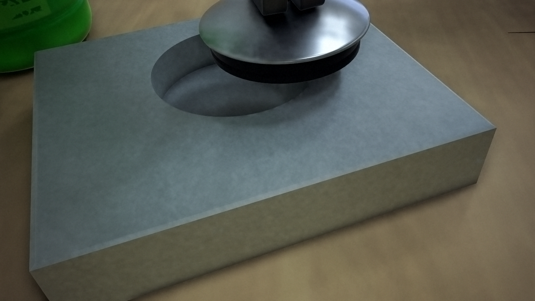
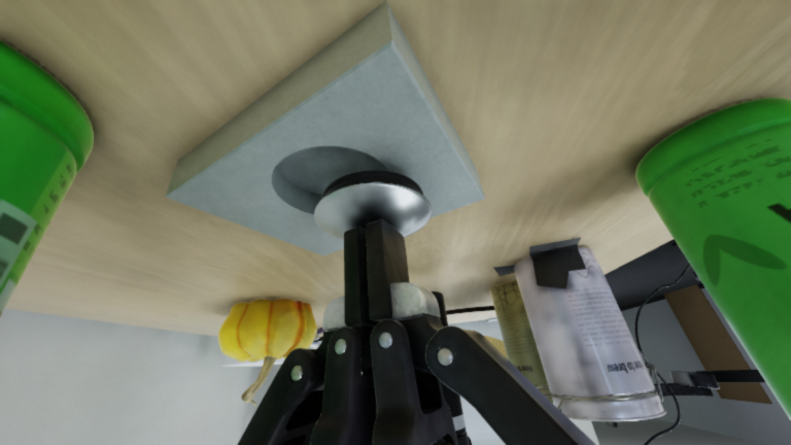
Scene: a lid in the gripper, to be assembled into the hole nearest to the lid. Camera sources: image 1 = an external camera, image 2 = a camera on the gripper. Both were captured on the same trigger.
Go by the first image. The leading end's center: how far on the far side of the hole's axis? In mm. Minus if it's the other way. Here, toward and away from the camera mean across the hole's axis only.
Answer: -4
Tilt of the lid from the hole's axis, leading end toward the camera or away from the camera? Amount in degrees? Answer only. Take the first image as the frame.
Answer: Toward, 0.9°
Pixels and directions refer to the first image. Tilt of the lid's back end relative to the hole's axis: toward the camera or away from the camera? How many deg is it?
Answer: Away, 0.9°
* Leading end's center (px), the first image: [284, 43]
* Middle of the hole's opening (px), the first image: [233, 66]
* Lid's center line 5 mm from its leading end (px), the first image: [283, 28]
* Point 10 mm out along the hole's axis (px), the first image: [230, 38]
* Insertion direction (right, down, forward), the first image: [0.05, 0.74, 0.67]
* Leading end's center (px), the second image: [373, 202]
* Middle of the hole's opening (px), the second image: [334, 187]
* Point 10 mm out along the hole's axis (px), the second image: [334, 206]
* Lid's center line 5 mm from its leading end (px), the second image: [373, 212]
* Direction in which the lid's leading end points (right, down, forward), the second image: [-0.08, -0.87, 0.48]
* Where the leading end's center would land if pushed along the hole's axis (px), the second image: [372, 185]
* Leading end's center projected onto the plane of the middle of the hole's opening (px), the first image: [285, 70]
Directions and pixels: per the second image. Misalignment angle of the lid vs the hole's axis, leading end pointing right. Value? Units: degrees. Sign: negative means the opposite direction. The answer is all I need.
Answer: +1.0
